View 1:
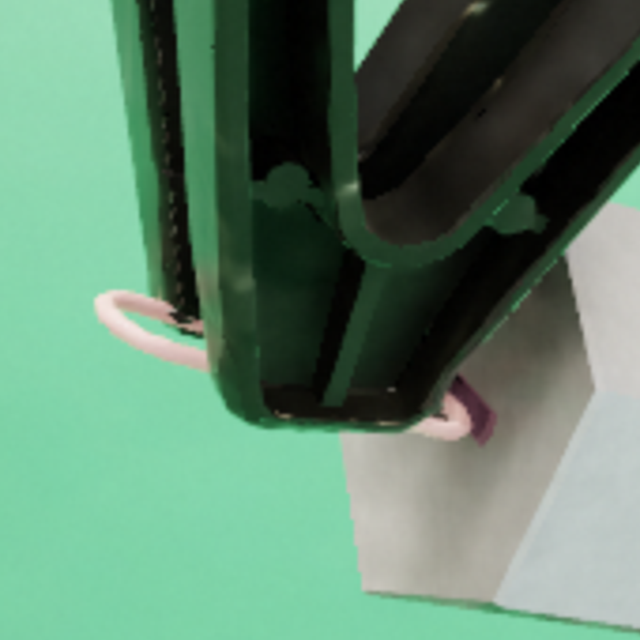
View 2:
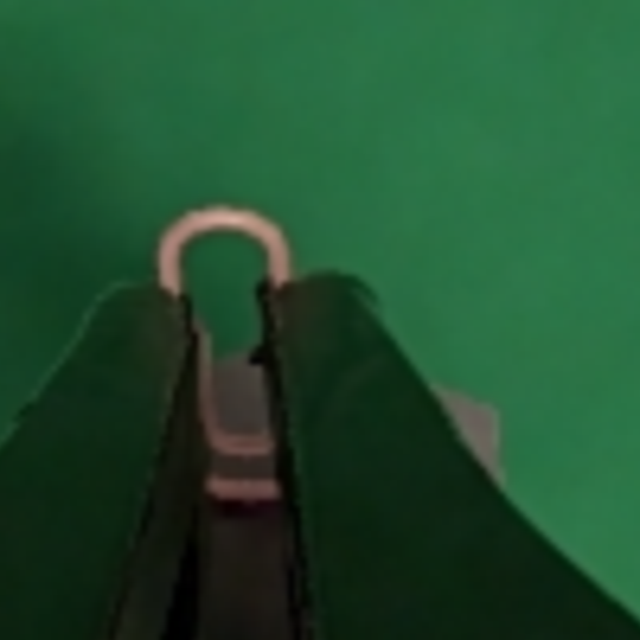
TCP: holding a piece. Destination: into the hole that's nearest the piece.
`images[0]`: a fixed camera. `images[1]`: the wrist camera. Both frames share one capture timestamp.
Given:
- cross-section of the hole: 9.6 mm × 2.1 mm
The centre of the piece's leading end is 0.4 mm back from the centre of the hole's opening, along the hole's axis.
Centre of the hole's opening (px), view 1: x=455, y=392
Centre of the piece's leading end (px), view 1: x=464, y=415
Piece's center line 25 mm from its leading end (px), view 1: x=143, y=320
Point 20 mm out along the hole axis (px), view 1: x=197, y=338
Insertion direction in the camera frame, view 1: [0.75, 0.27, 0.60]
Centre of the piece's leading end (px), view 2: x=251, y=497
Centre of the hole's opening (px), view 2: x=291, y=504
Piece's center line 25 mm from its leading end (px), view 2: x=234, y=249
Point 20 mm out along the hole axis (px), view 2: x=282, y=294
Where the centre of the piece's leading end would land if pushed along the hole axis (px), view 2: x=251, y=500
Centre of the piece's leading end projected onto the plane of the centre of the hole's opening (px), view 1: x=469, y=416
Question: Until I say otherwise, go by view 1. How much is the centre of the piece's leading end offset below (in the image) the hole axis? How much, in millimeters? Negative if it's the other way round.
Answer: 1.4
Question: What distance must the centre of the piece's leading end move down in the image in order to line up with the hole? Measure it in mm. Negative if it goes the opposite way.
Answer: -1.4
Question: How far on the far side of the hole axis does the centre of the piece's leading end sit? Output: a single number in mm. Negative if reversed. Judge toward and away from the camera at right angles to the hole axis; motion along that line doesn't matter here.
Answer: -2.2
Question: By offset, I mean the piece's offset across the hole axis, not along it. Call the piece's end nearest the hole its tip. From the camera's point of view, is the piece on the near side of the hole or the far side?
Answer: The near side.
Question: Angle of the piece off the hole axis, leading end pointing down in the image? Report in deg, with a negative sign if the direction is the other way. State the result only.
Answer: 3.9
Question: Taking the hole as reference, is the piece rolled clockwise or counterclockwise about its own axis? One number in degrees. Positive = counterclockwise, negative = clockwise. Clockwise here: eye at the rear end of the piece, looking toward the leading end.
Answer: 0.2
